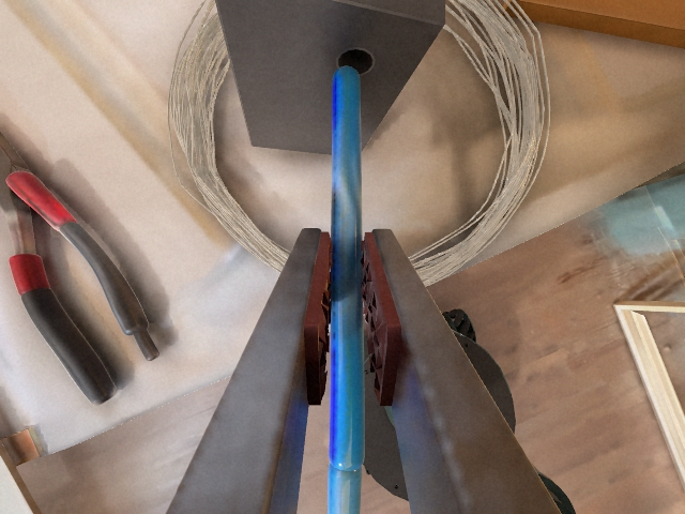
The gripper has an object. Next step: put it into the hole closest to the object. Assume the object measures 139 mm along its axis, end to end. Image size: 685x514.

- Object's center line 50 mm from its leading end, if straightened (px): [344, 223]
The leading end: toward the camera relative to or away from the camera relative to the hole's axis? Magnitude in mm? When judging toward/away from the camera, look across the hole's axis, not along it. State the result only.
Away, 0.3 mm
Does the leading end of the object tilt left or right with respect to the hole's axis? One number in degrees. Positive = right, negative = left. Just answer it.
-1
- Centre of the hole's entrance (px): [355, 62]
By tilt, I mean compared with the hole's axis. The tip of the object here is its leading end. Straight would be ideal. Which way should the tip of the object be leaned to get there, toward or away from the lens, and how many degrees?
Toward the lens, 8°
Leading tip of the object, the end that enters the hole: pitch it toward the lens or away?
Toward the lens
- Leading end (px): [346, 73]
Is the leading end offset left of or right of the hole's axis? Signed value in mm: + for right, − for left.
-2.9
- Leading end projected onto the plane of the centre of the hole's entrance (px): [346, 63]
